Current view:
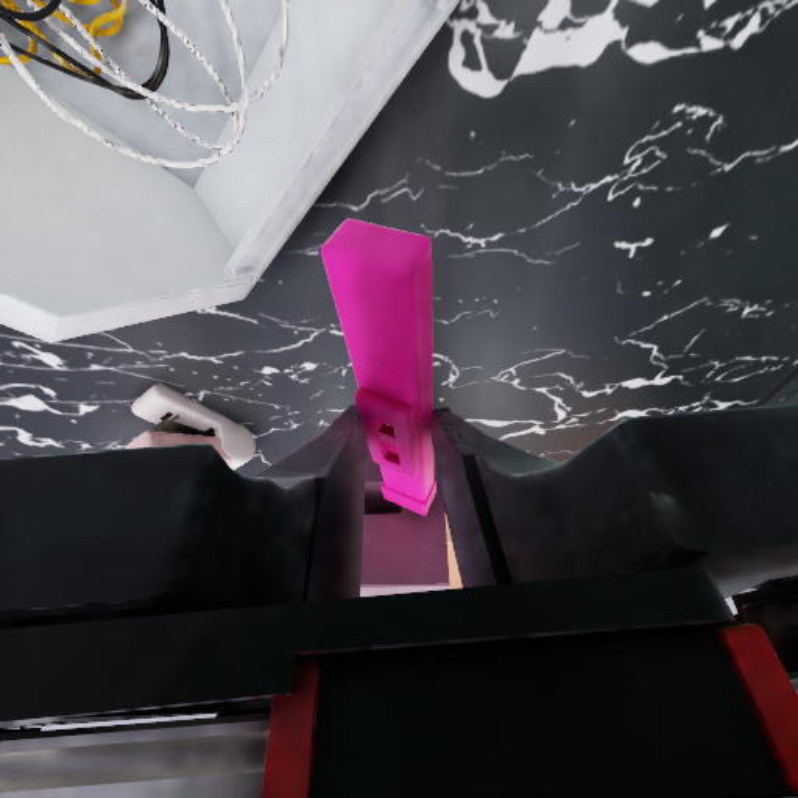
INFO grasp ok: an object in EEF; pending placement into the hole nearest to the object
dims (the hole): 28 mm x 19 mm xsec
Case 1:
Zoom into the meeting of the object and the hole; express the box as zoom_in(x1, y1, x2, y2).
zoom_in(310, 330, 510, 530)
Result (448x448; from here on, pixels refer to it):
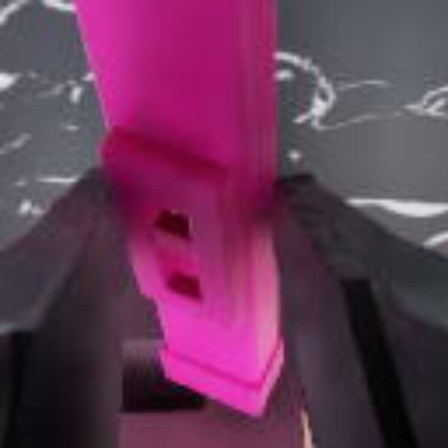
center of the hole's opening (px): [148, 375]
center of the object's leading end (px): [224, 369]
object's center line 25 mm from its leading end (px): [218, 328]
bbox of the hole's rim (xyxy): [88, 337, 205, 414]
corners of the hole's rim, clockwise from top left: [94, 342], [205, 337], [205, 410], [88, 414]
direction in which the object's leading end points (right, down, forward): [0.07, 0.54, 0.84]
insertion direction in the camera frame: [0.10, 0.63, 0.77]
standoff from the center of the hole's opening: 7.7 mm
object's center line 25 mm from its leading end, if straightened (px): [214, 316]
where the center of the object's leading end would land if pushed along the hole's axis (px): [226, 383]
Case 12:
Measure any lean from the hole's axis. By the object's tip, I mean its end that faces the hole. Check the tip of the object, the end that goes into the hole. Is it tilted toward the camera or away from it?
Away from it
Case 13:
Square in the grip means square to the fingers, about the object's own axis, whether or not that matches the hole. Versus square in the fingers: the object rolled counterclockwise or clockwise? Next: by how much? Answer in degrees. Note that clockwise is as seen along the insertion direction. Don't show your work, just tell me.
29° clockwise
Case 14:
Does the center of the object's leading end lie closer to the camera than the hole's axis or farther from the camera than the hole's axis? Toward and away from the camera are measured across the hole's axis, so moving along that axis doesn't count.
closer
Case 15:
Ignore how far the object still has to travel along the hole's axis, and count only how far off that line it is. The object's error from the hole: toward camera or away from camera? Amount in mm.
Toward camera, 7.5 mm.
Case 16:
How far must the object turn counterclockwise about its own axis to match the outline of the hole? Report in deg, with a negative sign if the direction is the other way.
25
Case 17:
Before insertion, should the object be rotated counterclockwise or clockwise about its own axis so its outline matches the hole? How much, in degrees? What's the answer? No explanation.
25° counterclockwise
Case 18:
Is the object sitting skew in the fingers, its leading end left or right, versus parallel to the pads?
right
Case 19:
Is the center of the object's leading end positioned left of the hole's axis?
no
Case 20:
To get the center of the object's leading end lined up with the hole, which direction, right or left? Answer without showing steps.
left
